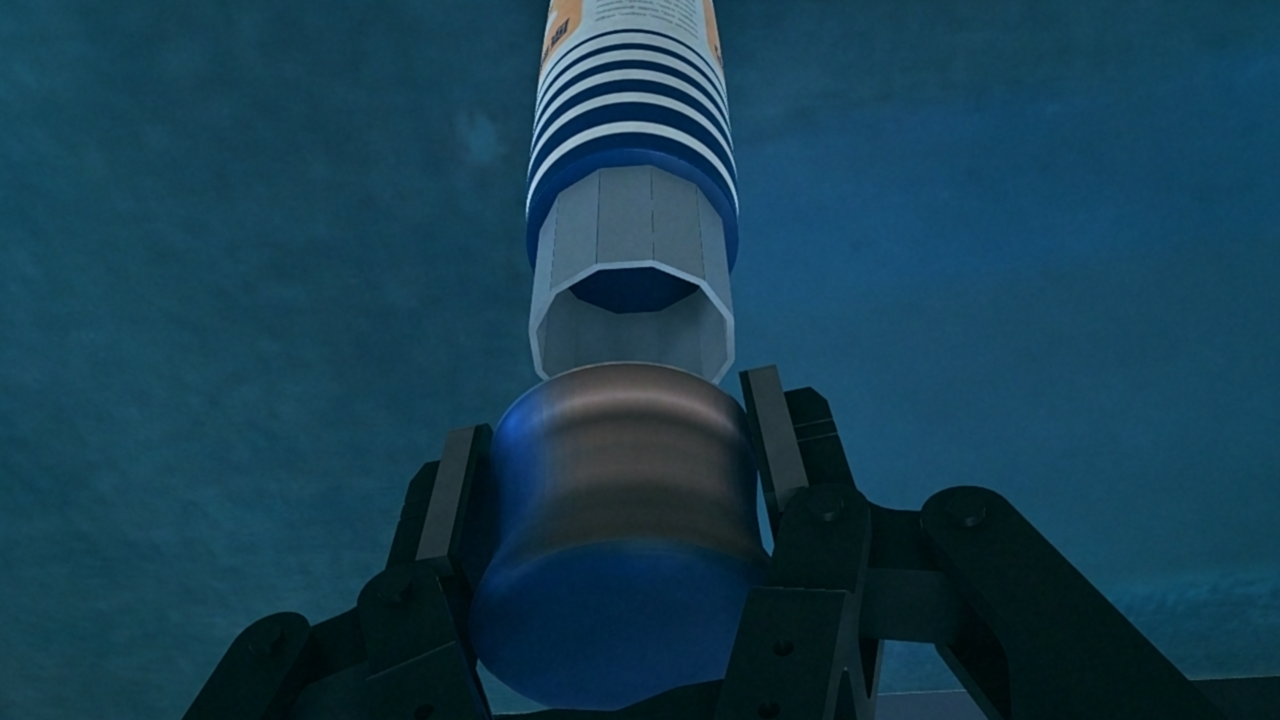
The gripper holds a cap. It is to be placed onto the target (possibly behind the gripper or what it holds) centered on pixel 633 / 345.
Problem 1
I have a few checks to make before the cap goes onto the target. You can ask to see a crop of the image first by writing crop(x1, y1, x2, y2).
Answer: crop(410, 150, 960, 700)
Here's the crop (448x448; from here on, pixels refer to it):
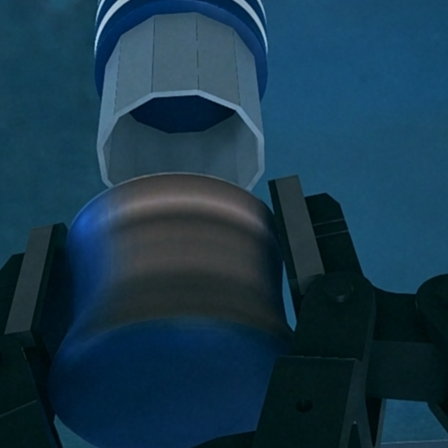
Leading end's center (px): (174, 250)
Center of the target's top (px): (181, 159)
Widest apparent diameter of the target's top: 169 px
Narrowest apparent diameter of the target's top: 130 px
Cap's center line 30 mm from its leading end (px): (179, 366)
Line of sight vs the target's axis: 39 deg
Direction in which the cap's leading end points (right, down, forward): [-0.04, -0.69, 0.72]
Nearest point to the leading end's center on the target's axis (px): (182, 239)
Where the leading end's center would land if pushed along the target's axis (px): (174, 168)
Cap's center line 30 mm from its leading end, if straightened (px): (173, 360)

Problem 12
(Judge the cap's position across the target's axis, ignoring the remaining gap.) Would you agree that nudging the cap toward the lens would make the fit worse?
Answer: No

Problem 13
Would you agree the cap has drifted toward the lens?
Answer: No

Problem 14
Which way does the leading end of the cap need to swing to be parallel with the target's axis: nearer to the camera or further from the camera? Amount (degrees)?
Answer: Further, 4 deg

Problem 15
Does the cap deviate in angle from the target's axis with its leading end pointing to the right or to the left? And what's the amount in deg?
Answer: Left, 2 deg

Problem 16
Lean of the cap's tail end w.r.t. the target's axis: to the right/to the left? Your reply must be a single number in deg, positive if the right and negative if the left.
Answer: 2
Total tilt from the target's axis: 4 deg
